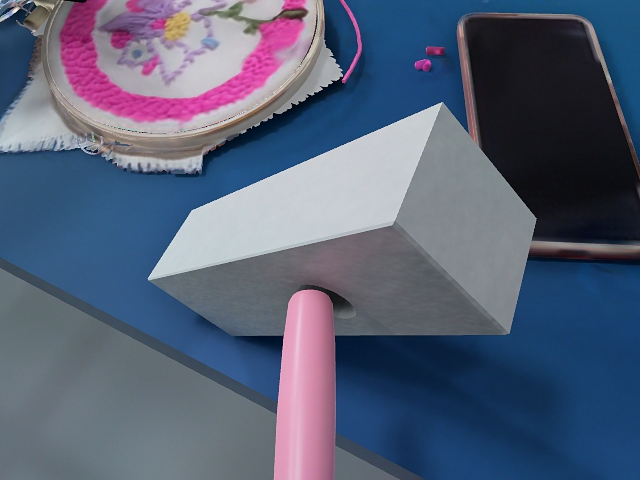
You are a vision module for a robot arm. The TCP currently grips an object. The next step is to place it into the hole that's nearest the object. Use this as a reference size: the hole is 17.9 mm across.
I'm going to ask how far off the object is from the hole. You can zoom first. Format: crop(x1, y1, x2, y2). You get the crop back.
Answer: crop(110, 140, 450, 480)
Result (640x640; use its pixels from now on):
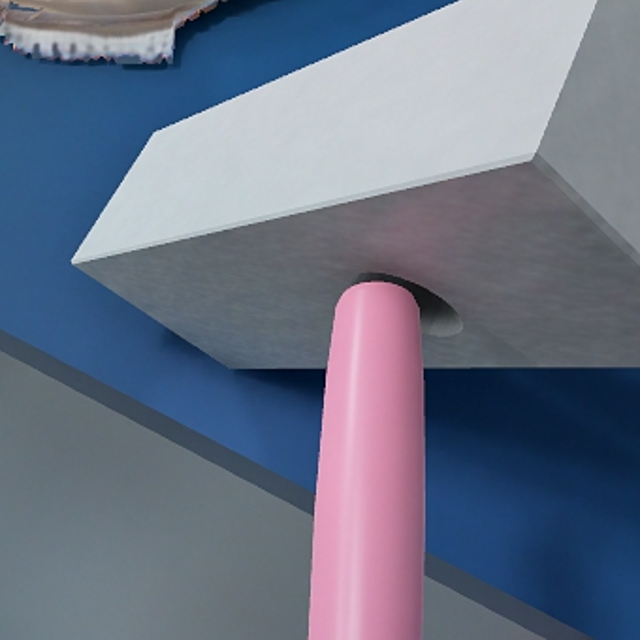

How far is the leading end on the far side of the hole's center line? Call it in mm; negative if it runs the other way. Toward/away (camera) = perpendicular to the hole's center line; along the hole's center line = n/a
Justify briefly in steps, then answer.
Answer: Leading end at [378, 301], hole at [406, 305]
Gap along the axis ≈ 4.0 mm
Pushed straight in, it lands at [389, 277]
Its miss has a component of 18.2 px towards the camera
Scale that way ≈ 2.6 px/mm
Offset = 18.2 / 2.6 = 7.0 mm
Answer: -7.0

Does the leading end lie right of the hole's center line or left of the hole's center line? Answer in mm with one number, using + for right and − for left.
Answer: -4.0

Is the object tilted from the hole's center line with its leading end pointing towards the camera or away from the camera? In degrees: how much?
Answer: Away, 11 degrees
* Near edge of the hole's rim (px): [416, 283]
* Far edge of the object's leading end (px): [372, 321]
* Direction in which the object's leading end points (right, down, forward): [0.02, -0.79, 0.61]
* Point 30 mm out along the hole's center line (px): [322, 494]
